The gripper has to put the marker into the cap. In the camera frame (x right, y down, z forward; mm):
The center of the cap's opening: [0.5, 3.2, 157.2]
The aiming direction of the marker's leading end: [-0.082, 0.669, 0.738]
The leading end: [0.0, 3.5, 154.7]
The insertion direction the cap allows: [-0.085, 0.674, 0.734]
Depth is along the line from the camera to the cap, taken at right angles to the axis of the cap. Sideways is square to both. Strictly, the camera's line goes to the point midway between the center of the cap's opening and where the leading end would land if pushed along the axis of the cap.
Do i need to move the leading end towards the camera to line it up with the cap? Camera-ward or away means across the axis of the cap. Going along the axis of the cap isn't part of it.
No
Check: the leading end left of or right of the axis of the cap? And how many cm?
0.04 cm left
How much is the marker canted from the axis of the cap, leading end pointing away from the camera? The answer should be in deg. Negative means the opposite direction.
0
